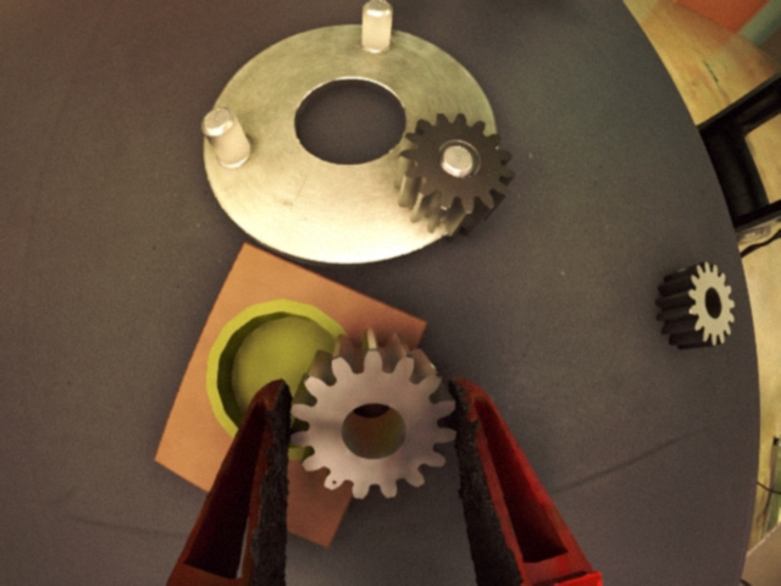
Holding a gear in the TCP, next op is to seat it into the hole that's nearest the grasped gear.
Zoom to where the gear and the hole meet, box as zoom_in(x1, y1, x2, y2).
zoom_in(100, 20, 580, 500)
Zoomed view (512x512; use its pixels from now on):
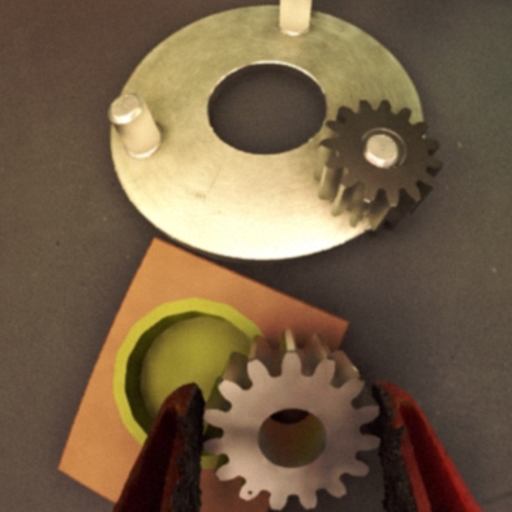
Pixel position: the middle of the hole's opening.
(193, 384)
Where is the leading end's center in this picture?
(288, 400)
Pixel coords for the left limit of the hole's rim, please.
(124, 380)
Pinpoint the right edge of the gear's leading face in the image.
(360, 398)
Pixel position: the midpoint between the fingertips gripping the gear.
(289, 400)
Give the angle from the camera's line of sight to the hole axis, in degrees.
12.5°
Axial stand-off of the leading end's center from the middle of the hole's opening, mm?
Can't tell exactly from nearly end-on: roughly 0 to 12 mm. A look from the side would help.
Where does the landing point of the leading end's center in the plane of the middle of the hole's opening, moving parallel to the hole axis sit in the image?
(287, 398)
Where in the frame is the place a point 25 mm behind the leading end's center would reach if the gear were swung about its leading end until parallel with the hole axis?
(290, 409)
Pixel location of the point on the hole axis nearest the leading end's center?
(188, 385)
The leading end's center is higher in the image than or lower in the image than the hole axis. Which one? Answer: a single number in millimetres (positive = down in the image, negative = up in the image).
3.5
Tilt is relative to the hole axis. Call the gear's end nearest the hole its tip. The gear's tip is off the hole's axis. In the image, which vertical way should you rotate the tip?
Down
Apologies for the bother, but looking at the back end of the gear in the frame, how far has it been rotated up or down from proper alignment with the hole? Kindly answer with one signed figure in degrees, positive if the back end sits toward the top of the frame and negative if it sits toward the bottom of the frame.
-16.2°
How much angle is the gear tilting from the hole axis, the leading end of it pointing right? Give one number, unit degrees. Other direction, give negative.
-0.7
